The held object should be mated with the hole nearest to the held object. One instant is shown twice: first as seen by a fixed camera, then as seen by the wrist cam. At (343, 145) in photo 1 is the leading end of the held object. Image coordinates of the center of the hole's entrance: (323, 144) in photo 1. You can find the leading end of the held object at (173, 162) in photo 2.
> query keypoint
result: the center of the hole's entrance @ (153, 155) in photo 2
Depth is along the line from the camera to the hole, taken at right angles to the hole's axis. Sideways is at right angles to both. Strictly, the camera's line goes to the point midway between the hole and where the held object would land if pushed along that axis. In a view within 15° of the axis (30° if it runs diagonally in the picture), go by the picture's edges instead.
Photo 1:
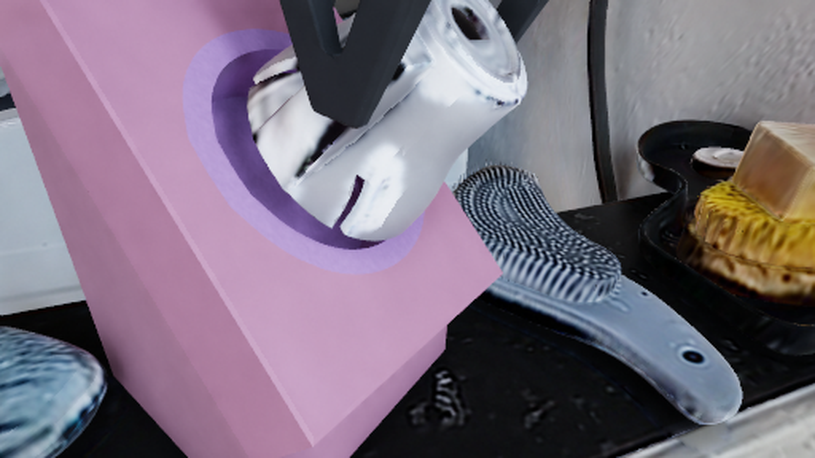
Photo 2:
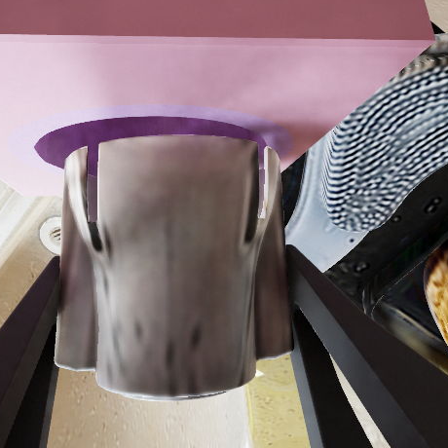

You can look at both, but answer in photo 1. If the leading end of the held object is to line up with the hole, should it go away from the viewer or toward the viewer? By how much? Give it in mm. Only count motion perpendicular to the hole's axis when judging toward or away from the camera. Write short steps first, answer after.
Photo 1: leading end at (343, 145), hole at (323, 144)
Photo 2: leading end at (173, 162), hole at (153, 155)
Let g be the gap along the axis, d the offset away from photo 1's camera, and s the offset downward in photo 1
s ≈ 4.4 mm
In photo 1 it looks 4.3 mm out along the axis: 0.76 g + 0.65 d - 0.01 s = 4.3
In photo 2 it looks 6.0 mm across the axis (right is positive): 0.95 d + 0.3 s = 6.0
Solving: g = 1.5 mm, d = 4.9 mm
=> toward, 4.9 mm

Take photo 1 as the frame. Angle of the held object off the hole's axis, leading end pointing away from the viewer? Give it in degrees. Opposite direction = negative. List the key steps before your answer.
If it were straight, the held object would be seen about 51° from end-on
It's seen about 51° from end-on
Its tail end leans 51 - 51 = 0°
=> 0

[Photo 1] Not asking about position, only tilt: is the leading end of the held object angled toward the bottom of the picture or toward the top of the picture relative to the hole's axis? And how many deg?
up, 1 degree

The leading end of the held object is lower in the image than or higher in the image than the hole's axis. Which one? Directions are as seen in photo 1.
lower
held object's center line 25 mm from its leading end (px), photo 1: (395, 99)
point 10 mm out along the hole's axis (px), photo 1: (342, 126)
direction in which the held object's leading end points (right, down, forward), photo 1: [-0.66, 0.42, 0.62]
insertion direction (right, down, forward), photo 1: [-0.64, 0.43, 0.64]
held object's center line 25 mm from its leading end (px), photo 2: (176, 250)
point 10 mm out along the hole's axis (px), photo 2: (153, 189)
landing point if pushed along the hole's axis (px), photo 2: (173, 157)
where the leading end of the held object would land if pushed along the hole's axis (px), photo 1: (341, 148)

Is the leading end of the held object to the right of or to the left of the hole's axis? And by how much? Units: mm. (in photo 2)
right, 5.9 mm

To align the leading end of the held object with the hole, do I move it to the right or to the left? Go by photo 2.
left
